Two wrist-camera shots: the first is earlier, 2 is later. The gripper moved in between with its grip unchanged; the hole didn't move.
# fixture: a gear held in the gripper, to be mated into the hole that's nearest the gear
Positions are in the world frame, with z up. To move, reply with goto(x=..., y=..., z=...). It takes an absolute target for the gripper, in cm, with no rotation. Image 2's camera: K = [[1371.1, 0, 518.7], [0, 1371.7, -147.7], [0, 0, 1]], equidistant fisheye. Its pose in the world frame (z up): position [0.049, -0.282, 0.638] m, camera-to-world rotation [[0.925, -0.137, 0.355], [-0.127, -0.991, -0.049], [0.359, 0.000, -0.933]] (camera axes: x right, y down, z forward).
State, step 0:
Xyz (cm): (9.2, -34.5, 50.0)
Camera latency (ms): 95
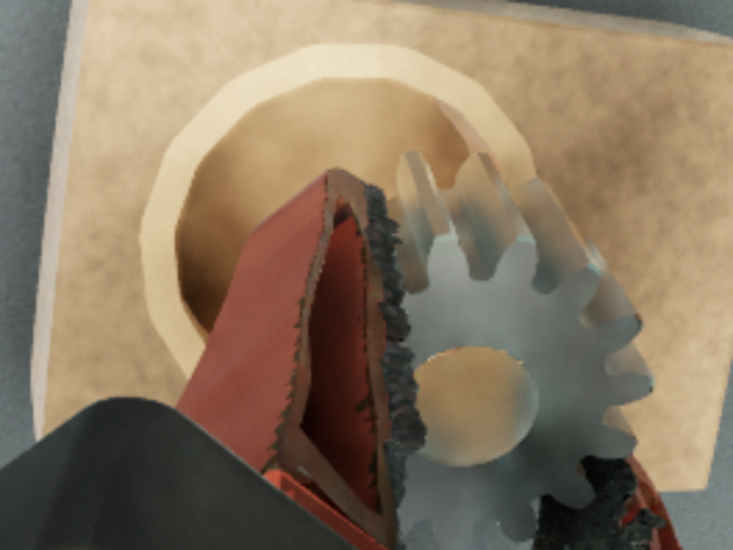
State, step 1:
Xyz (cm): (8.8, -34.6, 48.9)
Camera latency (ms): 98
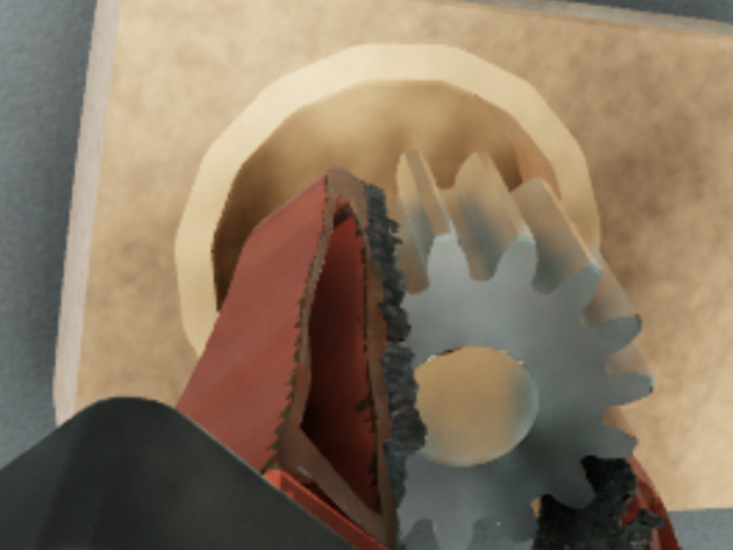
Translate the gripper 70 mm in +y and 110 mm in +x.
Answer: goto(x=19.8, y=-27.6, z=48.9)

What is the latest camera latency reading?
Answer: 98 ms

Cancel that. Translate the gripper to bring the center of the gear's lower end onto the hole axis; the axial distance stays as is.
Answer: goto(x=8.6, y=-34.1, z=48.9)
